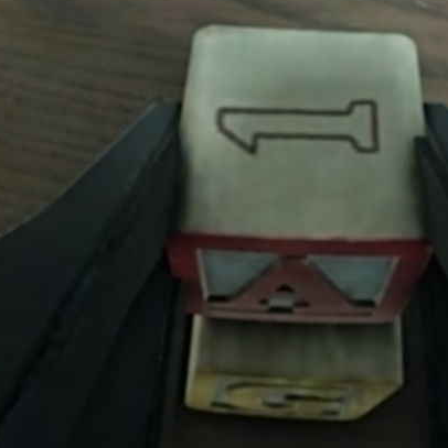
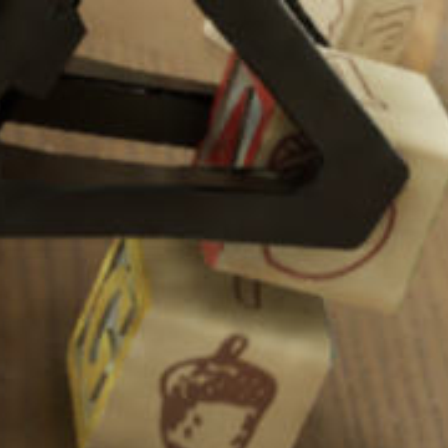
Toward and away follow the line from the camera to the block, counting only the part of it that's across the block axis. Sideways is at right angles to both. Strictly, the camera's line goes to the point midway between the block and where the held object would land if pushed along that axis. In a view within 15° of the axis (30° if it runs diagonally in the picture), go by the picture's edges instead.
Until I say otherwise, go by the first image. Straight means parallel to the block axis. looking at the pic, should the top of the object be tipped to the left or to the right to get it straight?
right
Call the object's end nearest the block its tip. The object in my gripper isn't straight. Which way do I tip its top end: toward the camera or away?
Away from the camera.
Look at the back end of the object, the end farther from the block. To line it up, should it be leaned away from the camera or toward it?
Away
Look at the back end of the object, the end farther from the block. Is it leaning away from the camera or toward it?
Toward it
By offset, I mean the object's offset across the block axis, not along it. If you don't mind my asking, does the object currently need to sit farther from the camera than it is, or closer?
closer
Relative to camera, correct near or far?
Near
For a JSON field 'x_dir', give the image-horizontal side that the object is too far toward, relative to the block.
left
